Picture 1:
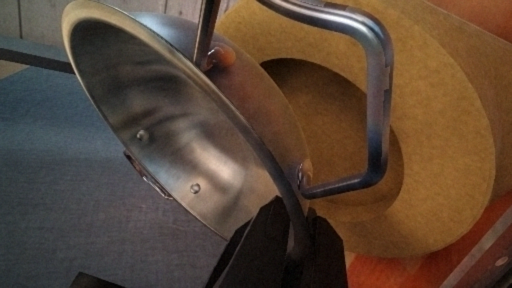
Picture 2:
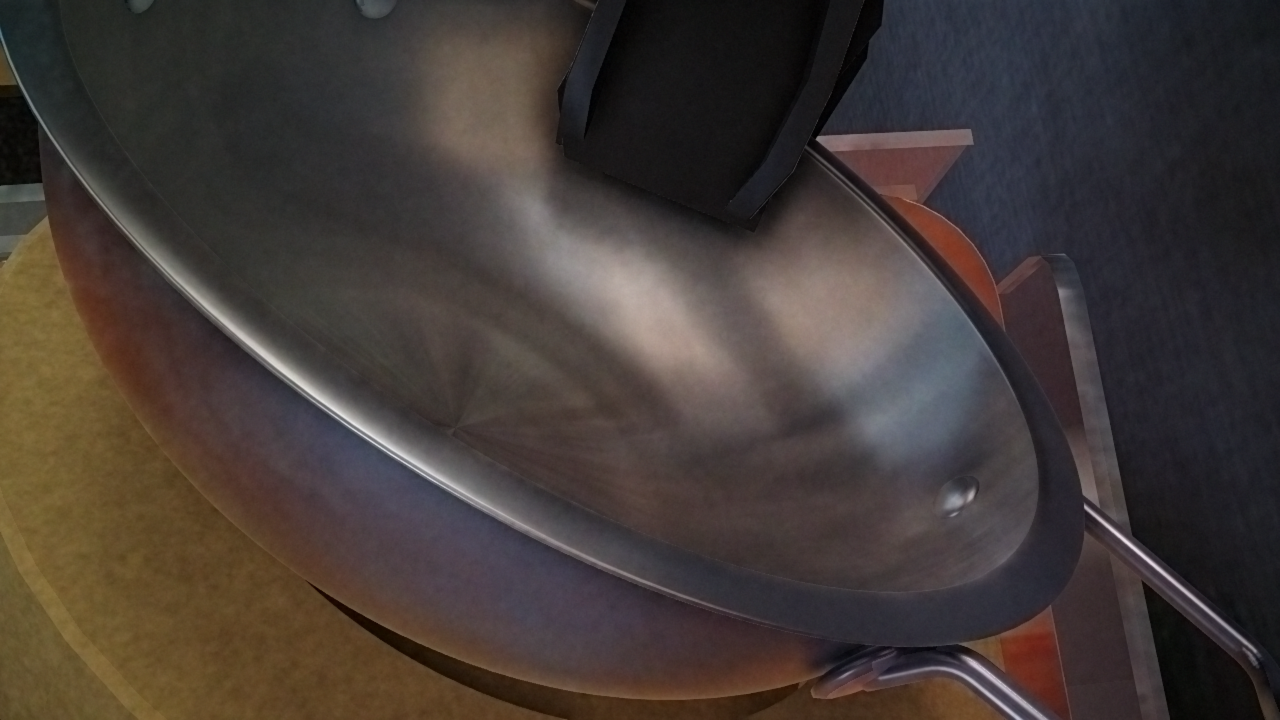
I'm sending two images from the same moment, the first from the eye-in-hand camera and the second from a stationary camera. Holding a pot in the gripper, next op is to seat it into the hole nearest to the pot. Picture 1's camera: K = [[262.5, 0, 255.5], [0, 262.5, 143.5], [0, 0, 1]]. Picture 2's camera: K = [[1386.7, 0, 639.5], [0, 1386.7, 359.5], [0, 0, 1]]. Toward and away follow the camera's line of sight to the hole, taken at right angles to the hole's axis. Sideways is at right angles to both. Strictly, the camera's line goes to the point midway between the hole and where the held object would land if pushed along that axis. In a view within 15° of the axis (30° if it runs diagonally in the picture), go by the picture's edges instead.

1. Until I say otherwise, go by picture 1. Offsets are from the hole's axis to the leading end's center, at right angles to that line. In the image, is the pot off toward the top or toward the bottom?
Top

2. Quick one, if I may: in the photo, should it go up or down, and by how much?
Down, 29.5 mm

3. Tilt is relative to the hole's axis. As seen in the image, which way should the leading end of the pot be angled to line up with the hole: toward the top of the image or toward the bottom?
bottom

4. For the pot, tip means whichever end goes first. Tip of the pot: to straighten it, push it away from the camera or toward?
Away
